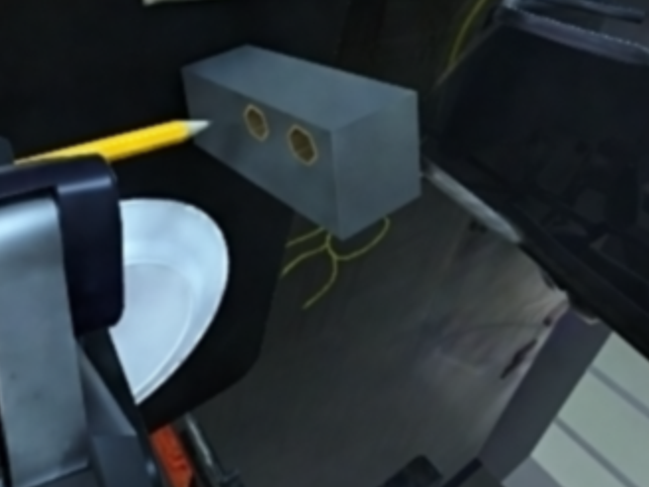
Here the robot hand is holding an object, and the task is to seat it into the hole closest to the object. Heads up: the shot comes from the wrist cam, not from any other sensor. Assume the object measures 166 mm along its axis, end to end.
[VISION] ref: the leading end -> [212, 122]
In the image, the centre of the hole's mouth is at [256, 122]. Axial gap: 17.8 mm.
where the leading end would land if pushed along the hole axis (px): [249, 107]
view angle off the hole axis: 59 degrees

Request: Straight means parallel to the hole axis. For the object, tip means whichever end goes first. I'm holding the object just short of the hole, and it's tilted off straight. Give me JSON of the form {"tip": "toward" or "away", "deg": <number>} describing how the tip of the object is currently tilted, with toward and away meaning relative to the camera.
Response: {"tip": "away", "deg": 6}

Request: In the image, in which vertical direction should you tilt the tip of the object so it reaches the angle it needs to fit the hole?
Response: Up
